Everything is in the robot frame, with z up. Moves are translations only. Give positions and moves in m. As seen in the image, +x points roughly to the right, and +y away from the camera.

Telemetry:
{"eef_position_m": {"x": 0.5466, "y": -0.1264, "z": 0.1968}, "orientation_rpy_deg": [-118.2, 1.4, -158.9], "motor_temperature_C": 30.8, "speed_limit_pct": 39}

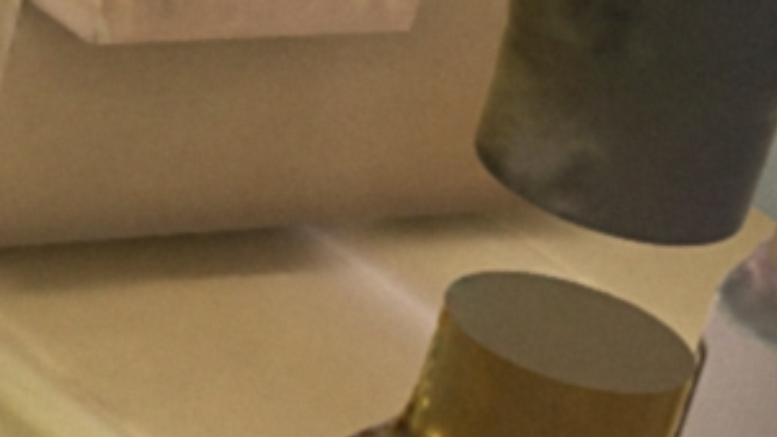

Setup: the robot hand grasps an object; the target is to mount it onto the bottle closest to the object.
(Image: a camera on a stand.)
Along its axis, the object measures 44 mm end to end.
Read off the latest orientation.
[-118.2, 1.4, -158.9]
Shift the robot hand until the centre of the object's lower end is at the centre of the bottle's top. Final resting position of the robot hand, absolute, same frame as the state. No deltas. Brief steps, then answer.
Now at {"x": 0.5466, "y": -0.1264, "z": 0.1968}
Move by {"x": 0.0007, "y": -0.0029, "z": -0.0145}
x: 0.5466 + 0.0007 = 0.5473
y: -0.1264 - 0.0029 = -0.1293
z: 0.1968 - 0.0145 = 0.1823
=> {"x": 0.5473, "y": -0.1293, "z": 0.1823}
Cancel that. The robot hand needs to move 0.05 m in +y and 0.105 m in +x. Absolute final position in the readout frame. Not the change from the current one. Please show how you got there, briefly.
Now at {"x": 0.5466, "y": -0.1264, "z": 0.1968}
Move by {"x": 0.1050, "y": 0.0500, "z": 0.0000}
x: 0.5466 + 0.1050 = 0.6516
y: -0.1264 + 0.0500 = -0.0764
z: 0.1968 + 0.0000 = 0.1968
=> {"x": 0.6516, "y": -0.0764, "z": 0.1968}
